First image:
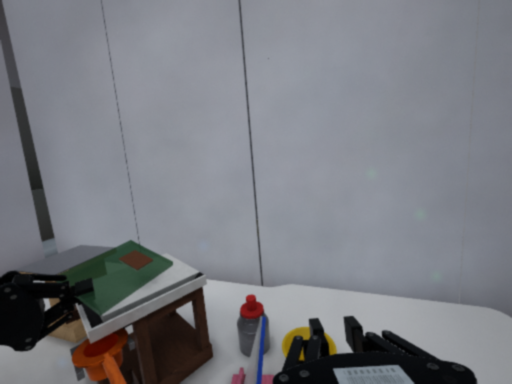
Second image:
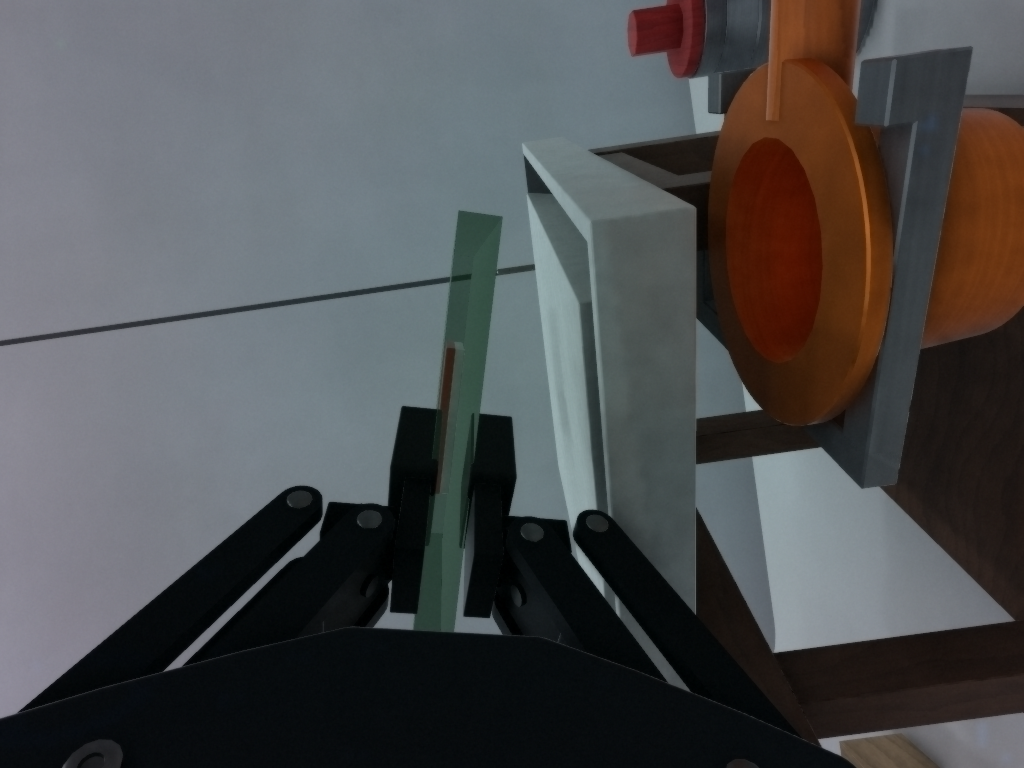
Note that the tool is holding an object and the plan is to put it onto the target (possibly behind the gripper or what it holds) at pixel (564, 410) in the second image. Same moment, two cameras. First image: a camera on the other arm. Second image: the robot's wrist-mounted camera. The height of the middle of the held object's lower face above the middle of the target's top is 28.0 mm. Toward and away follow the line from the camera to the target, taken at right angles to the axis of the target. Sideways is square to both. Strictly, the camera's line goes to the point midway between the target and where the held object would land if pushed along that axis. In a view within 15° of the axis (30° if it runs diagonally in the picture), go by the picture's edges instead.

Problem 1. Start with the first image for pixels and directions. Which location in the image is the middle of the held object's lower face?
x=118, y=272
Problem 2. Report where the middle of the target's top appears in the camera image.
x=138, y=281
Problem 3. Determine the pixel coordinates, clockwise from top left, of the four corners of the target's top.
x=70, y=287, x=166, y=253, x=206, y=274, x=87, y=332
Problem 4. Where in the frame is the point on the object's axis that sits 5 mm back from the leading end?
x=118, y=269
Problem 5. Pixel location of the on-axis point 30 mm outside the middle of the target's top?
x=135, y=262
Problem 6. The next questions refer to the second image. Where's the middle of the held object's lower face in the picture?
x=461, y=435
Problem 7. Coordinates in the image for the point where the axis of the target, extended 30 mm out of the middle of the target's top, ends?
x=463, y=424
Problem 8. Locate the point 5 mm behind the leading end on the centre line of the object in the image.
x=441, y=433
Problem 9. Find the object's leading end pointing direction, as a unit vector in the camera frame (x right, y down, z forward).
[0.99, 0.11, 0.12]
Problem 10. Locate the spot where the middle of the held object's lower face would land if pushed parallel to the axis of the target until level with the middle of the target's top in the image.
x=573, y=420
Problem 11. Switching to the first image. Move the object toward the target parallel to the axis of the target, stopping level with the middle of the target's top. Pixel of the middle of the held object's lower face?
x=122, y=291
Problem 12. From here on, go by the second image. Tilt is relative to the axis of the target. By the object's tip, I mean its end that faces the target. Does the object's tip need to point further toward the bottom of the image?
No
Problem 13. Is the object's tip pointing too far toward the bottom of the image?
Yes
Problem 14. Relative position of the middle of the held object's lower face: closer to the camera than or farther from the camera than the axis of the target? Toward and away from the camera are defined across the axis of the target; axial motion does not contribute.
closer
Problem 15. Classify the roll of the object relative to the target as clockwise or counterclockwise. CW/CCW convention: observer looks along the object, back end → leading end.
counterclockwise
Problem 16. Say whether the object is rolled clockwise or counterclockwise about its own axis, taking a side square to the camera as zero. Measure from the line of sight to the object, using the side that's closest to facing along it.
clockwise
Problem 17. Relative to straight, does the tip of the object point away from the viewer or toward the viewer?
away
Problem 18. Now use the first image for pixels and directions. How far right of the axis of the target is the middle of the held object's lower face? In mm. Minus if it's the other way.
-22.2
